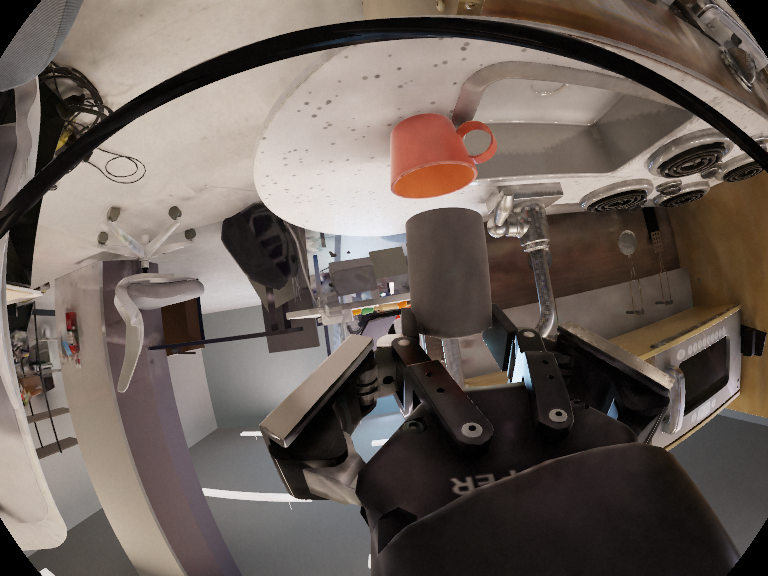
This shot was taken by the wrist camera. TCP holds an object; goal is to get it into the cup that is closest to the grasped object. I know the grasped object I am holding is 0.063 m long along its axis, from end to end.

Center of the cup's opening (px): (434, 182)
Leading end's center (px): (443, 221)
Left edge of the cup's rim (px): (394, 191)
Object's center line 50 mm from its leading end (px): (452, 312)
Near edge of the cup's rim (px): (430, 165)
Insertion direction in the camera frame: [-0.16, -0.98, 0.08]
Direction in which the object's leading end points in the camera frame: [-0.05, -0.99, 0.14]
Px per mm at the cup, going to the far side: 0.6
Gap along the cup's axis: 33.7 mm
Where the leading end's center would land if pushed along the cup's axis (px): (431, 167)
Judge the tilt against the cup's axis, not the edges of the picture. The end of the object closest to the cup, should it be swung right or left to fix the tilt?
It should be swung left.
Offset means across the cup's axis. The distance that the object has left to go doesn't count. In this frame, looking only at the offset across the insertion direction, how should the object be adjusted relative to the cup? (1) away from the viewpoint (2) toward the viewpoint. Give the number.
1
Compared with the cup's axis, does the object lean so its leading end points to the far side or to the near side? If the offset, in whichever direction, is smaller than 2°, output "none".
Far side
